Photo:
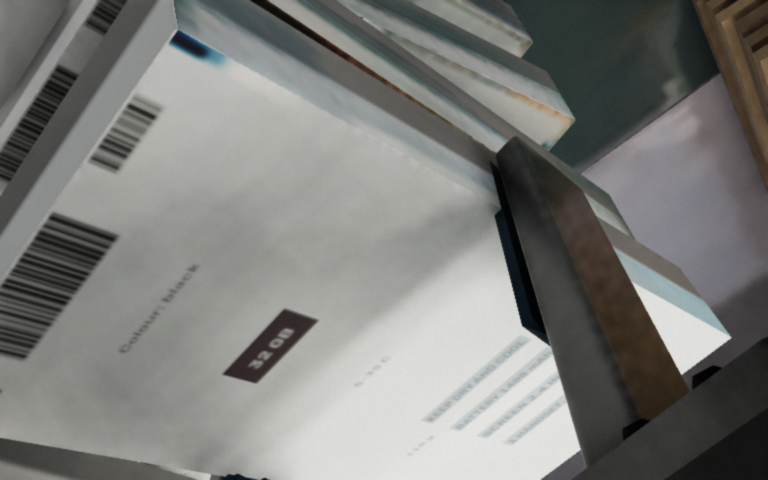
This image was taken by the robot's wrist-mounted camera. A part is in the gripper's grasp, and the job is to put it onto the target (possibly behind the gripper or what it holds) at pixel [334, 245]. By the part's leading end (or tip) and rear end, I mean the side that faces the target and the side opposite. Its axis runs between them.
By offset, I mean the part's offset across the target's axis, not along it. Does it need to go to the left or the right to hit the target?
left
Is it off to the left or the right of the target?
right
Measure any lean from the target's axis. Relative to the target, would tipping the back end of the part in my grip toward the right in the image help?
No
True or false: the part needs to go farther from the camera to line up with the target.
True
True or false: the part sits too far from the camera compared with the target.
False
